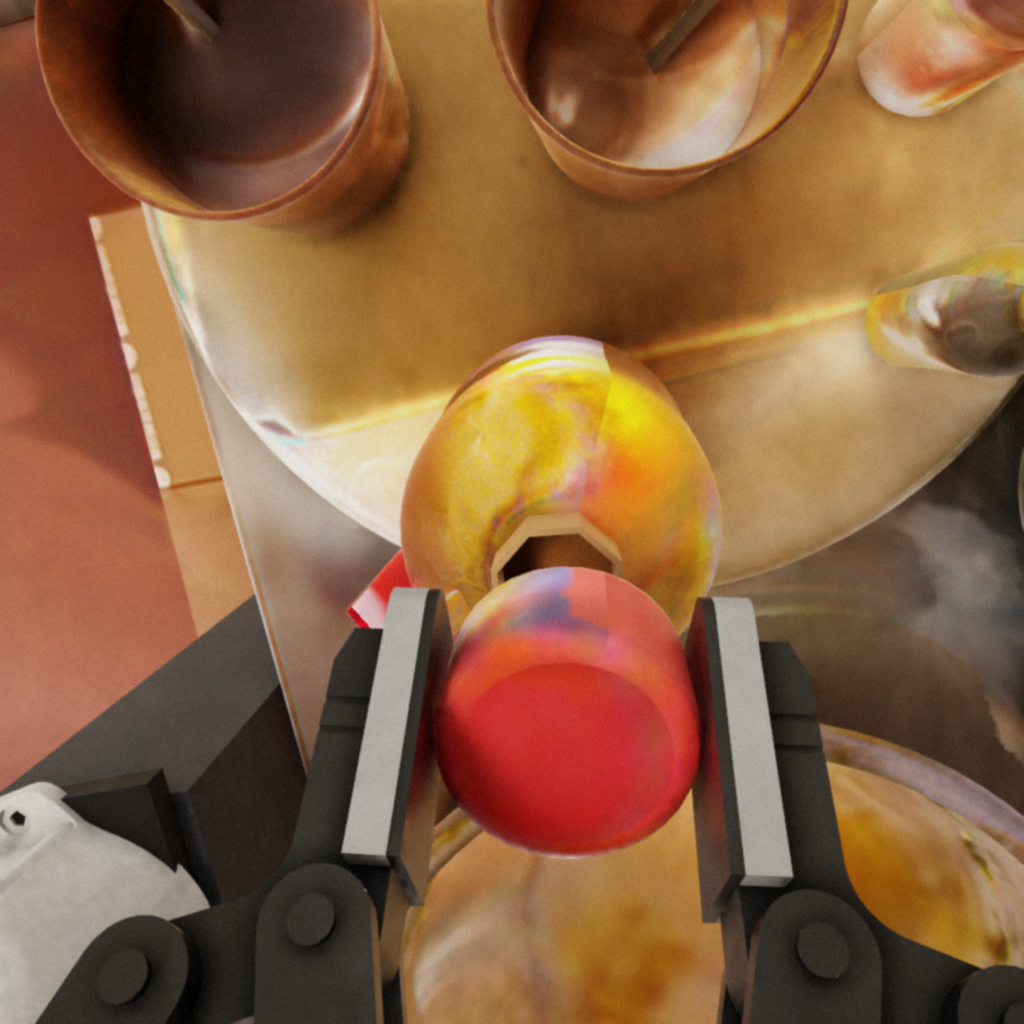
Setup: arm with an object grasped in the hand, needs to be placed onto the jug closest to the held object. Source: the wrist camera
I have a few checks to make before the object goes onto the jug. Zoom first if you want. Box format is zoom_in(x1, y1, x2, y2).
zoom_in(300, 320, 790, 810)
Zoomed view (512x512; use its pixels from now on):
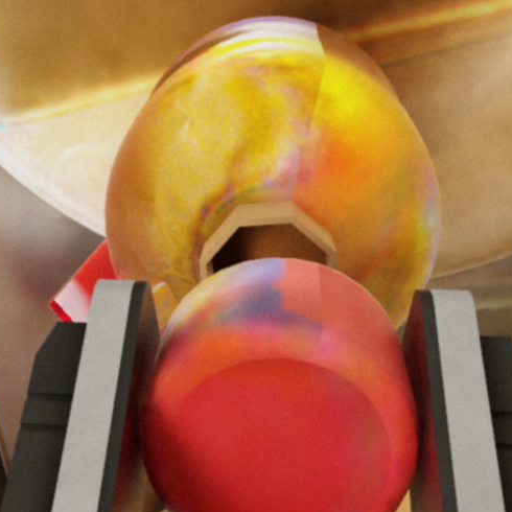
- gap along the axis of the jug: 50.8 mm
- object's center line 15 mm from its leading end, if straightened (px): [280, 408]
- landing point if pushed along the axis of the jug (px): [277, 274]
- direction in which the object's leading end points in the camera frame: [0.07, -0.33, 0.94]
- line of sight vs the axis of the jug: 16 degrees
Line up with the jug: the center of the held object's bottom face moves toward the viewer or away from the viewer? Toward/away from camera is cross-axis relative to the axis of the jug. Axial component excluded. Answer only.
away
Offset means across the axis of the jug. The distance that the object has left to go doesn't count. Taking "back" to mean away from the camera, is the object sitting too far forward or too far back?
too far forward
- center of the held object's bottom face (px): [279, 366]
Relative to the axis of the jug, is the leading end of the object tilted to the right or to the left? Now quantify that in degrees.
right, 1 degree
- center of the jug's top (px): [270, 285]
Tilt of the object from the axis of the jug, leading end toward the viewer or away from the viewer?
toward
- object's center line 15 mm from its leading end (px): [278, 424]
